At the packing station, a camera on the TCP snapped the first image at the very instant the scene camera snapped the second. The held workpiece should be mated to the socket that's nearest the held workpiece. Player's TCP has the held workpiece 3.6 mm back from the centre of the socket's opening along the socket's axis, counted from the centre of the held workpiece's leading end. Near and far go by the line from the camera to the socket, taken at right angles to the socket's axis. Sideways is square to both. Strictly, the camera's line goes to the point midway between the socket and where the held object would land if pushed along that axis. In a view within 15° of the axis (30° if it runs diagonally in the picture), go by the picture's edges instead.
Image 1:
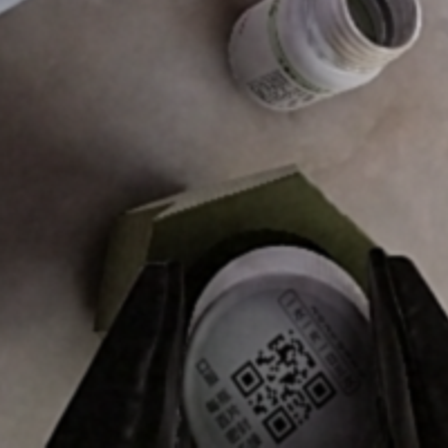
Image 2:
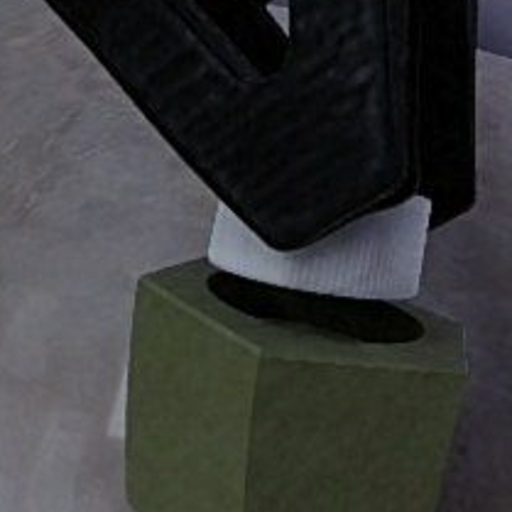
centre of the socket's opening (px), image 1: (267, 339)
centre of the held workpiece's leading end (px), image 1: (283, 349)
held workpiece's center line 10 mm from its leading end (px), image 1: (283, 379)
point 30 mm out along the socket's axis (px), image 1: (264, 420)
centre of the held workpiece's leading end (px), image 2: (312, 274)
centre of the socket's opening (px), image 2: (316, 302)
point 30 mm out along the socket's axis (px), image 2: (387, 63)
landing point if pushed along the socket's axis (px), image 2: (306, 303)
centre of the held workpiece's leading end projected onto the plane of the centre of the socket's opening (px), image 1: (283, 341)
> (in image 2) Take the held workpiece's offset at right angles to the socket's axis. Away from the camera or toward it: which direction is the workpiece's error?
Toward the camera.
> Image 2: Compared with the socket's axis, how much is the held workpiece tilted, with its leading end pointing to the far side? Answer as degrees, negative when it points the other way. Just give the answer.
-3.1
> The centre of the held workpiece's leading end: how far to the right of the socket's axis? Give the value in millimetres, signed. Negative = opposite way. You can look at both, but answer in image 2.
-1
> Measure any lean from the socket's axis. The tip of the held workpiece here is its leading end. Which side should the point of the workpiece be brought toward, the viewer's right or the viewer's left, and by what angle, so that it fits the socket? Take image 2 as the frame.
The viewer's left, 3.6°
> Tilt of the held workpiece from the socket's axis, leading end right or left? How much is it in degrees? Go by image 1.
right, 1.0 degrees
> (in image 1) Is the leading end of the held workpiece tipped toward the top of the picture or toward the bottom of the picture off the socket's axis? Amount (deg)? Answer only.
up, 4.7 degrees
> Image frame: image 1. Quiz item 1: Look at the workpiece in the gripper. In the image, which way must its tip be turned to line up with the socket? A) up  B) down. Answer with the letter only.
B
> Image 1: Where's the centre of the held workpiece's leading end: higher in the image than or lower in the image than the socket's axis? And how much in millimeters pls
0 mm
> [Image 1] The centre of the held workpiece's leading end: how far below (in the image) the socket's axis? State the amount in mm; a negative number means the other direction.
0
